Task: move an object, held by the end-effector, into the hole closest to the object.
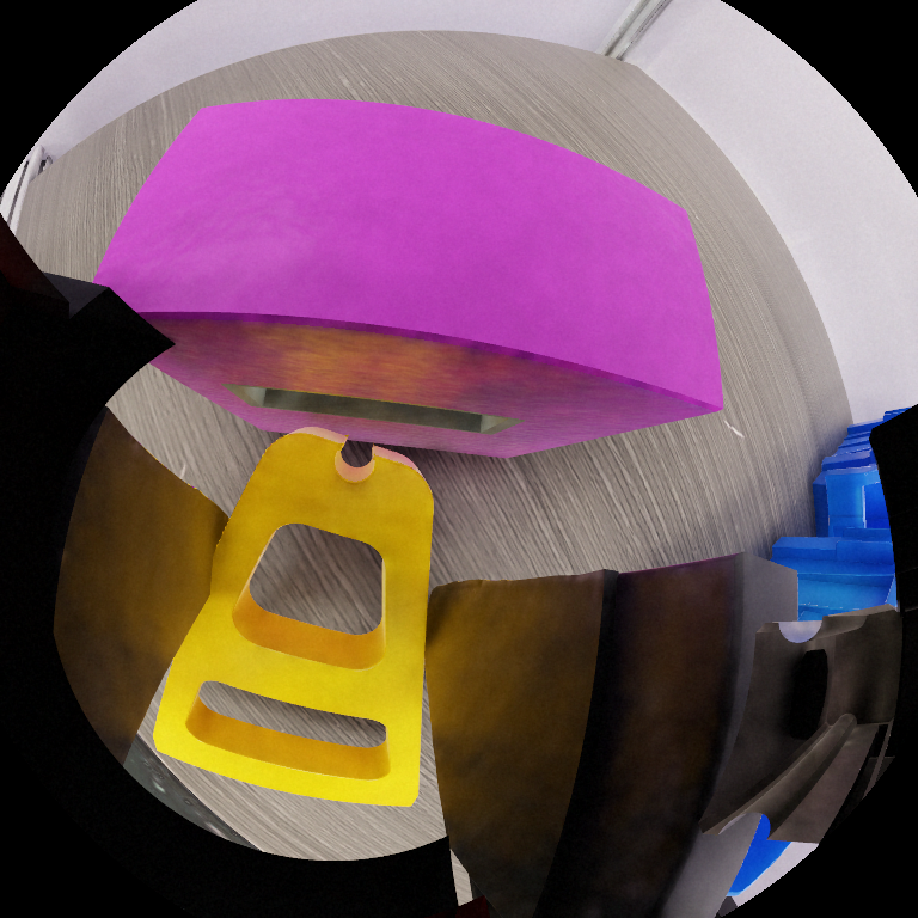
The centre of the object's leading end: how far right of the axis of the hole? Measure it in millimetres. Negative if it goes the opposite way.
-1.5

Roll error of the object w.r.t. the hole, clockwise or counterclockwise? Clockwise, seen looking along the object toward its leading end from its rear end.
clockwise

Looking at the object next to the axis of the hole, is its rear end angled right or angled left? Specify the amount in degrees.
left, 11 deg

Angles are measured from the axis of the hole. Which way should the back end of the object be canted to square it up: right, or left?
It should be canted right.

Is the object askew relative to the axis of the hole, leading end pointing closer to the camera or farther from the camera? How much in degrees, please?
closer, 14 deg

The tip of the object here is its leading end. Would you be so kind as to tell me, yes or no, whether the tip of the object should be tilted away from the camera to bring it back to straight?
Yes
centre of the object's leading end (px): (360, 442)
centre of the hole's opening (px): (371, 410)
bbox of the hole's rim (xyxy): [236, 385, 509, 432]
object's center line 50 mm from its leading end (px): (308, 633)
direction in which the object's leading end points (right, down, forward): [0.34, -0.94, -0.08]
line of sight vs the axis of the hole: 78 deg
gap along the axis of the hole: 7.1 mm
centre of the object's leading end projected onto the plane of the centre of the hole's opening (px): (364, 409)
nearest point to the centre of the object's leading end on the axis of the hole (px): (367, 443)
